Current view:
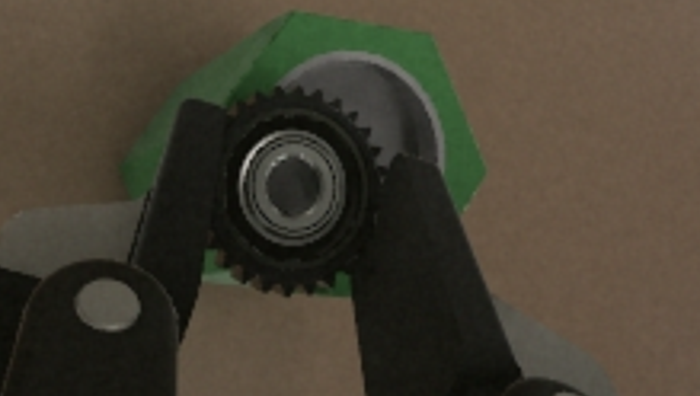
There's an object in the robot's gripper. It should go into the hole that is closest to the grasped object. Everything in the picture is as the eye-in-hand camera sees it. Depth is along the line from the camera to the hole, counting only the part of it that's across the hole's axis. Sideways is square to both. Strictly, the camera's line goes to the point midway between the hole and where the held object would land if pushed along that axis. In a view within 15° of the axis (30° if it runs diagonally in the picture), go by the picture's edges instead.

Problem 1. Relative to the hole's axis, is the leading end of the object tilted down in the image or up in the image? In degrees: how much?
down, 8°
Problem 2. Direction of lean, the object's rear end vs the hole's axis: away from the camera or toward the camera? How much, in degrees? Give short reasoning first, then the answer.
Leading end at (278, 189)
10 mm back along its center line: (291, 186)
If it were straight, that would be at (295, 199)
The difference has a component of 7.3 px toward the camera
At about 6.75 px/mm, that's 7.3 / 6.75 = 1.1 mm
Its rear end leans asin(1.1 / 10) = 6° that way, so its leading end points away from the camera
Answer: toward, 6°
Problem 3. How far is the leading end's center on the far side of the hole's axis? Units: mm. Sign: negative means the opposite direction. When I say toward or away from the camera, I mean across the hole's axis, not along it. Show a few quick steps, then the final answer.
Leading end at (278, 189), hole at (351, 154)
Gap along the axis ≈ 2.3 mm
Pushed straight in, it lands at (274, 187)
Its miss has a component of 61.6 px toward the camera
Scale that way ≈ 5.94 px/mm
Offset = 61.6 / 5.94 = 10.4 mm
Answer: -10.4
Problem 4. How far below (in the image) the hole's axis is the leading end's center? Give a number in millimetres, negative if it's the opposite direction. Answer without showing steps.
9.1
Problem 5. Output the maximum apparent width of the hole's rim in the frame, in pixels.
195 px
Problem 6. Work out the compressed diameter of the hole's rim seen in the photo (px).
178 px
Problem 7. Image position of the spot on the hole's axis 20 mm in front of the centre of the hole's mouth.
(399, 166)
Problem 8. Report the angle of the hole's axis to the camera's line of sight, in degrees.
20°
